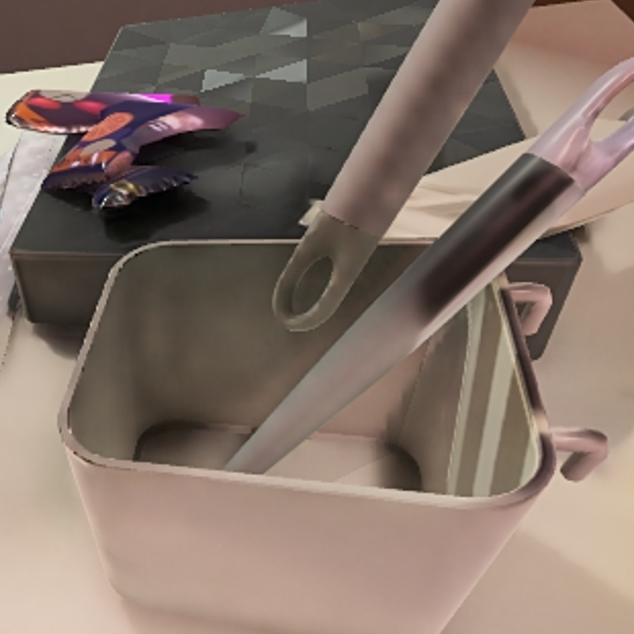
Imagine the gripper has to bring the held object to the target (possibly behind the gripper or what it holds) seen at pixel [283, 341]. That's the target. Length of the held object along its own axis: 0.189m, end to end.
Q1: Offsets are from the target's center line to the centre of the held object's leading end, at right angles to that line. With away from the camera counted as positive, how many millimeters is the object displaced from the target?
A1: 1 mm
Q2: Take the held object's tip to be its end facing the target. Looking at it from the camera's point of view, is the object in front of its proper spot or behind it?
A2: behind
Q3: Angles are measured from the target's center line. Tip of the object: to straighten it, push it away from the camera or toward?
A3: Away
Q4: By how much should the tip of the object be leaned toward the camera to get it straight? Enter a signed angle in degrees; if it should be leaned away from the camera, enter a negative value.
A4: -27°
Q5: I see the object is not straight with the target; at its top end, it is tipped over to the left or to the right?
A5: It is tipped to the right.
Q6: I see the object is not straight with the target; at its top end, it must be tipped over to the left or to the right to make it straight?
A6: It must be tipped to the left.
